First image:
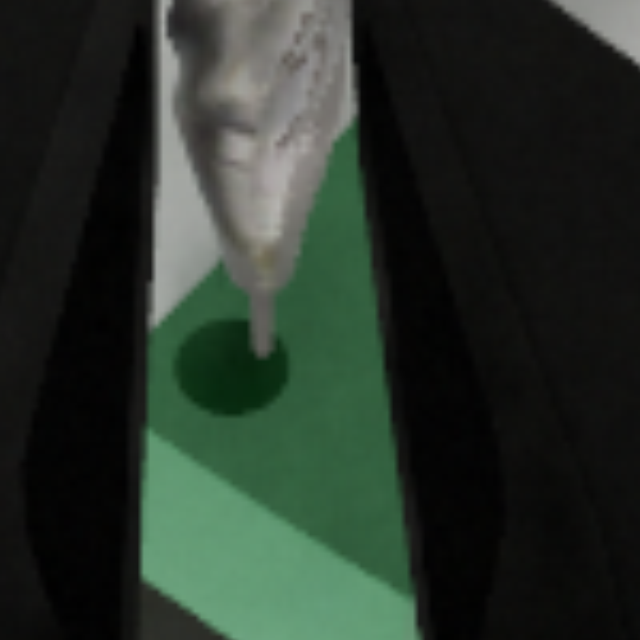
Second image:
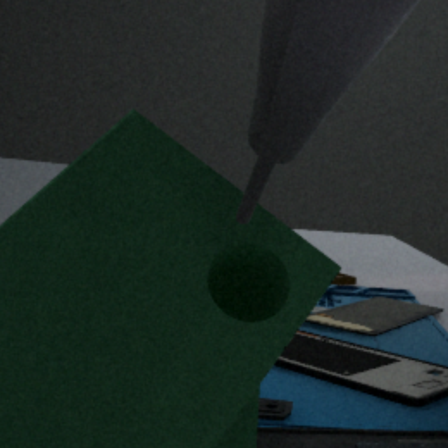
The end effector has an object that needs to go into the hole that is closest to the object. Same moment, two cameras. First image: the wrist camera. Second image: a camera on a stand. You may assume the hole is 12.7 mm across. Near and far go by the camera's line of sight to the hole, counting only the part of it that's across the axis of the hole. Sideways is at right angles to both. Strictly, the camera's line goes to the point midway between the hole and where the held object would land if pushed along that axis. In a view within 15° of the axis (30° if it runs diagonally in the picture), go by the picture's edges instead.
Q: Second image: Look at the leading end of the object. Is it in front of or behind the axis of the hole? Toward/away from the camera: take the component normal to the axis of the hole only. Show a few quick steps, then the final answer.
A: The second image: leading end at (242, 218), hole at (249, 281)
The first image: leading end at (262, 347), hole at (232, 366)
Let g be the gap along the axis, d the offset away from the second image's camera, and s the offset to the right in the second image
s ≈ -5.3 mm
In the second image it looks 6.8 mm out along the axis: 0.42 g + 0.9 d + 0.06 s = 6.8
In the first image it looks 1.8 mm out along the axis: 0.49 g - 0.73 d + 0.47 s = 1.8
Solving: g = 12.1 mm, d = 2.3 mm
Answer: behind

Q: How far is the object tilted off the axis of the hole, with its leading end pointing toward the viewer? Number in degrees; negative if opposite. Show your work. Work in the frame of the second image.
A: Leading end at (242, 218)
30 mm back along its center line: (306, 65)
If it were straight, that would be at (310, 82)
The difference has a component of 12.4 px away from the viewer
At about 7.69 px/mm, that's 12.4 / 7.69 = 1.6 mm
Its back end leans asin(1.6 / 30) = 3° that way, so its leading end points toward the viewer
Answer: 3

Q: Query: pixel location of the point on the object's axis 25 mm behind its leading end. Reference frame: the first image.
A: (259, 227)

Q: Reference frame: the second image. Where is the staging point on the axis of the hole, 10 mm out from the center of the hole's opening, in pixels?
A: (266, 256)

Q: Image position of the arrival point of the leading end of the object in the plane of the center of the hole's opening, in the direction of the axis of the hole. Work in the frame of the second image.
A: (225, 253)

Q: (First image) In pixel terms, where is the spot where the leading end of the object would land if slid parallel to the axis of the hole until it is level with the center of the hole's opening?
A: (265, 401)
